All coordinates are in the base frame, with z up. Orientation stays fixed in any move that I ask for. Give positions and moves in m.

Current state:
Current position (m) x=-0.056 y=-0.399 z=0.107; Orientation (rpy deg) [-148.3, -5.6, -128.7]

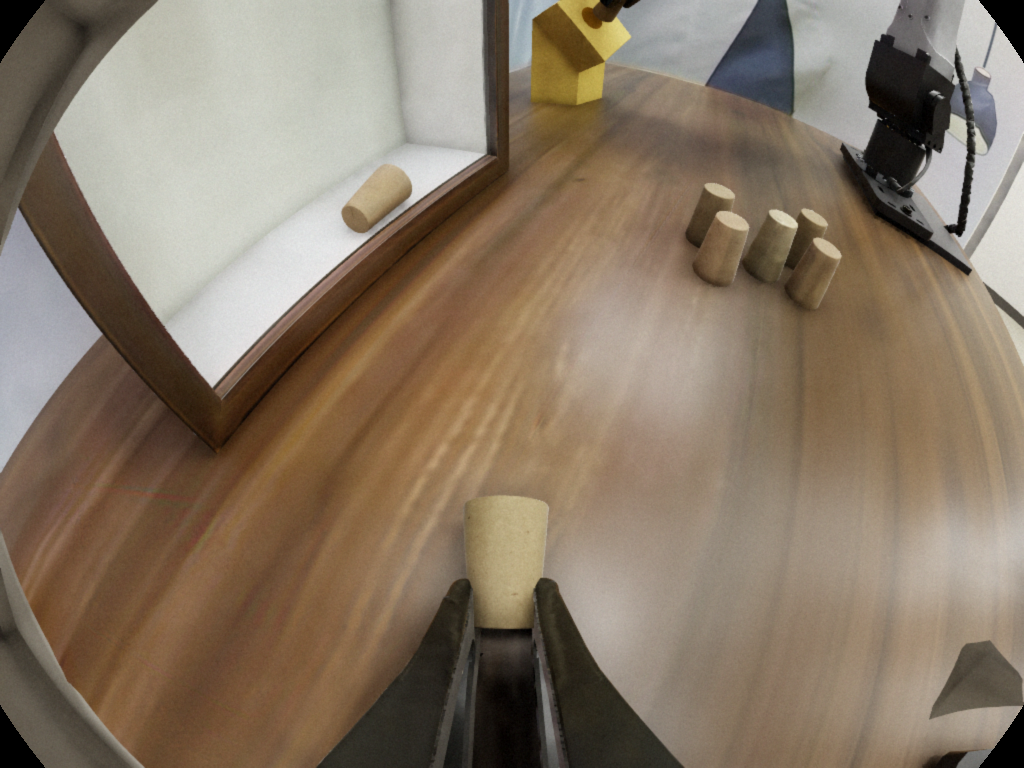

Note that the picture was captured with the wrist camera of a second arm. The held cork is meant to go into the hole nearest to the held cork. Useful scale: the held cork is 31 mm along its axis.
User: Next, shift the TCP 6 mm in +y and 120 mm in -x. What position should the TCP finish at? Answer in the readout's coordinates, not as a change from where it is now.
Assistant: x=-0.176 y=-0.393 z=0.107
